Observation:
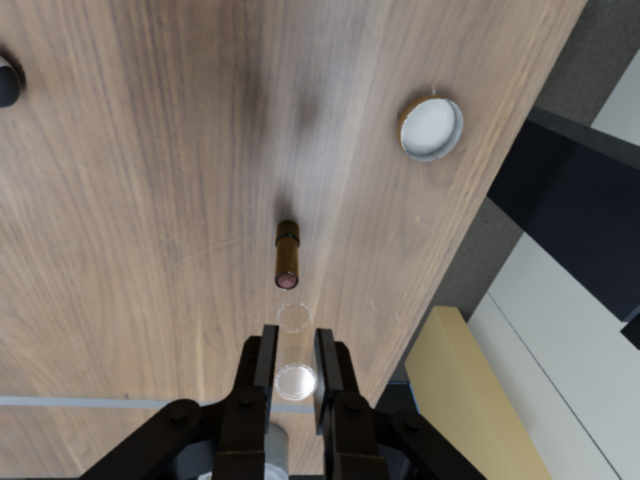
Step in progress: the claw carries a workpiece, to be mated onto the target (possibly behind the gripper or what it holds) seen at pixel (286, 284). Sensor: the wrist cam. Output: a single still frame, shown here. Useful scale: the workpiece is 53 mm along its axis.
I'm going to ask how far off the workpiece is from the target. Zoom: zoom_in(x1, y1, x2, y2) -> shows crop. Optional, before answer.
zoom_in(240, 230, 360, 350)
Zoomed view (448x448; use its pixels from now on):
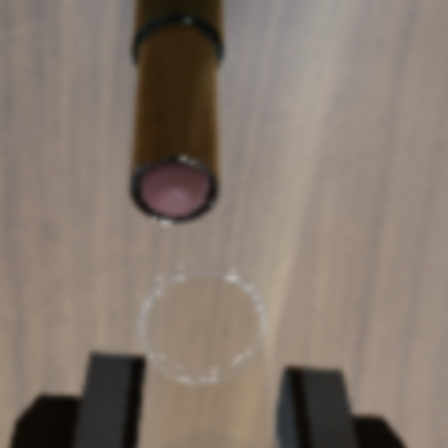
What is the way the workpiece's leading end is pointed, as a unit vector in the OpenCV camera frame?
[-0.09, -0.28, 0.96]
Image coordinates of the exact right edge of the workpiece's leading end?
(264, 316)
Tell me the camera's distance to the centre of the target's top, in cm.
19.9 cm
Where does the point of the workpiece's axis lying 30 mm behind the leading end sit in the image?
(206, 441)
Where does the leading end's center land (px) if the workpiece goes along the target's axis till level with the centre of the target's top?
(202, 191)
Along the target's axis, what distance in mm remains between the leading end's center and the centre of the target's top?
26.8 mm
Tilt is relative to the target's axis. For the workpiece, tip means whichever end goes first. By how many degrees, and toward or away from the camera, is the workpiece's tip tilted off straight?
19 degrees, away from the camera.
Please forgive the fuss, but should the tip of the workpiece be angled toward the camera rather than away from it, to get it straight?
Yes
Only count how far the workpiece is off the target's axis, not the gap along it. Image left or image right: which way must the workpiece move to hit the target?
Image left
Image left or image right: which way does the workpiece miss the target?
Image right
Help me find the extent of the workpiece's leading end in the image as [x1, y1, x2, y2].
[140, 260, 264, 371]
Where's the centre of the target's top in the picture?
(174, 204)
